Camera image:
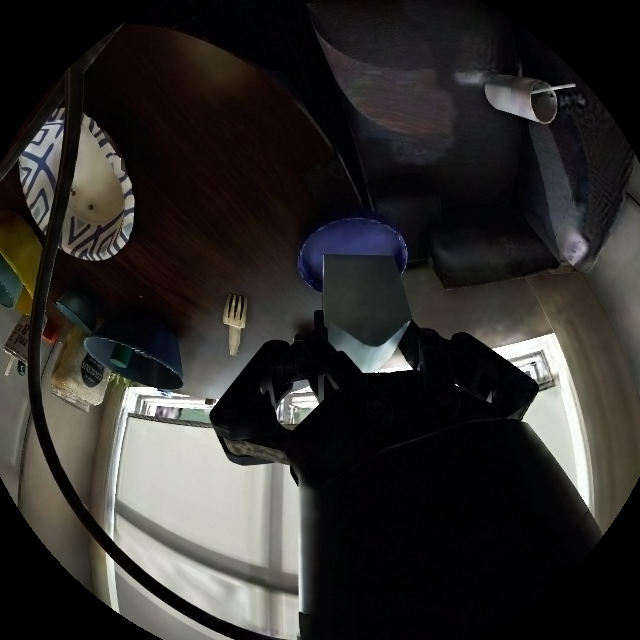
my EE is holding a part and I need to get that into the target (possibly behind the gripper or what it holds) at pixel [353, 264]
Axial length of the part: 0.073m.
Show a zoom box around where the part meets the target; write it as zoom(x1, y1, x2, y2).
zoom(220, 110, 480, 370)
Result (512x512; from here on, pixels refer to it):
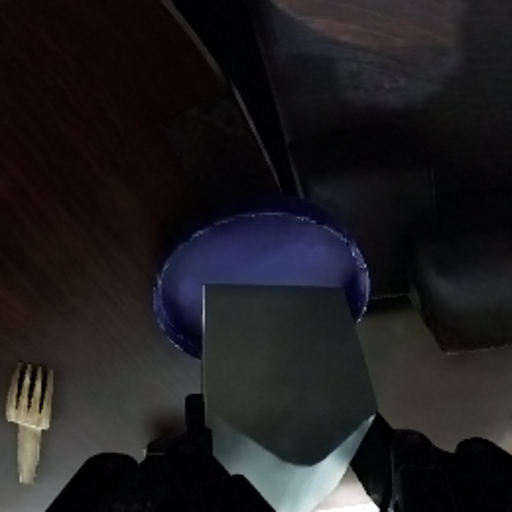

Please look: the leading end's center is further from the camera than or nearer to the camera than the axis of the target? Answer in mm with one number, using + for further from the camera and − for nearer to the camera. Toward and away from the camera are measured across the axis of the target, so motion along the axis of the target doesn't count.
-4

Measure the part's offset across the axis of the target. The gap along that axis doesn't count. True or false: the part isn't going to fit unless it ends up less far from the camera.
False

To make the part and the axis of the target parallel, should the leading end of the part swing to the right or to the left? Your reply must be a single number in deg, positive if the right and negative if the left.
1

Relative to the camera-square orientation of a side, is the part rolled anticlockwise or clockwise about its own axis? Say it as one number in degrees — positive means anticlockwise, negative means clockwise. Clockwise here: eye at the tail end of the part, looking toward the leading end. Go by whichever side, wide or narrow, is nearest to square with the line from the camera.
-13
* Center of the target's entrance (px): (262, 303)
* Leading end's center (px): (266, 333)
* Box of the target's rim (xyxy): [157, 213, 364, 371]
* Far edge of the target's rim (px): (271, 370)
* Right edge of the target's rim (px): (366, 292)
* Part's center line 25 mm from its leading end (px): (273, 383)
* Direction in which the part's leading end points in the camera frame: [-0.02, -0.82, 0.57]
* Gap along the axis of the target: 22 mm
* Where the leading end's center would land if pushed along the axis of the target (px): (261, 296)
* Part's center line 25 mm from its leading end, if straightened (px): (272, 382)
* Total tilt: 1°
